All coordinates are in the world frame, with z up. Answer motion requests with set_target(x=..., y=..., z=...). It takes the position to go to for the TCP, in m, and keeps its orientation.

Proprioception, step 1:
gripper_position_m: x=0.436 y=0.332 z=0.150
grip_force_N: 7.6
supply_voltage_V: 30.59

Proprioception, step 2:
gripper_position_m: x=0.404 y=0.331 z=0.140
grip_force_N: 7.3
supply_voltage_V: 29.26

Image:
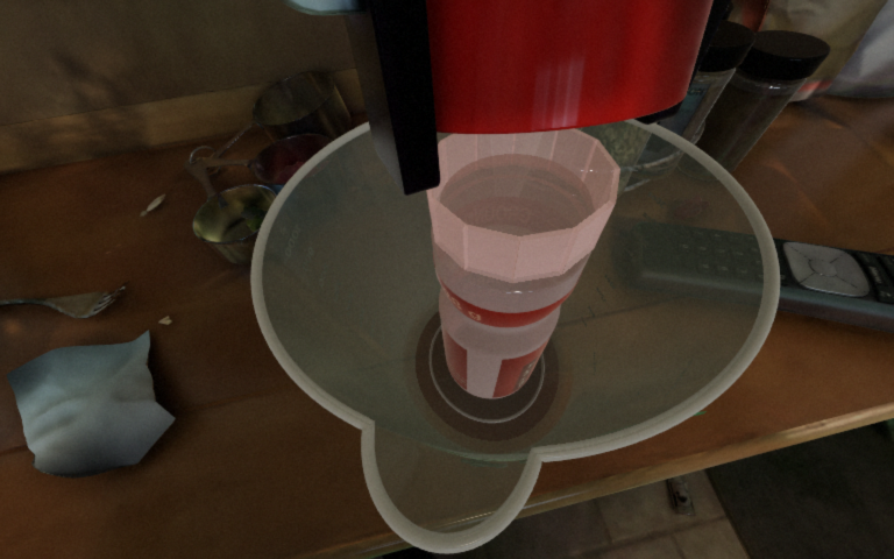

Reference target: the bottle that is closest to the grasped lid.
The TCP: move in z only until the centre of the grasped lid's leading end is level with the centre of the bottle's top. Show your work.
Now at x=0.404 y=0.331 z=0.140
Move by x=0.000 y=0.000 z=-0.016
x: 0.404 + 0.000 = 0.404
y: 0.331 + 0.000 = 0.331
z: 0.140 - 0.016 = 0.124
So: set_target(x=0.404, y=0.331, z=0.124)
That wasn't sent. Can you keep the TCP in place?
set_target(x=0.404, y=0.331, z=0.140)
